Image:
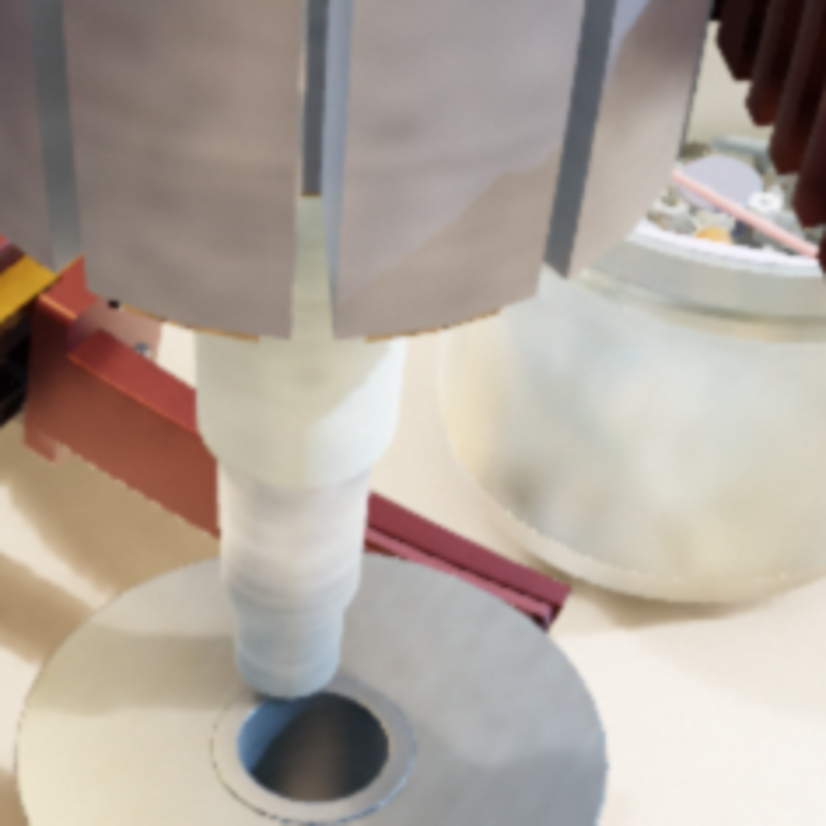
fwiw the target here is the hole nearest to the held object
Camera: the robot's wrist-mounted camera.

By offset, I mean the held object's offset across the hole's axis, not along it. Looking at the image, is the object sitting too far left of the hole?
Yes
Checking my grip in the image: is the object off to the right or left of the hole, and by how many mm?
Left, 3 mm
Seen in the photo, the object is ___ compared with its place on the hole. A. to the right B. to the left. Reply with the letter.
B
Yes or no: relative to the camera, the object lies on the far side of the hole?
Yes
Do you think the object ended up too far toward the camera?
No
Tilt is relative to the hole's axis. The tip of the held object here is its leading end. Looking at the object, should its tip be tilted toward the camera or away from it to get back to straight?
toward
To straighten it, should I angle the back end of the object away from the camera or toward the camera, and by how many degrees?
Away from the camera, 4.8 degrees
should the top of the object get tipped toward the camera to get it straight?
no
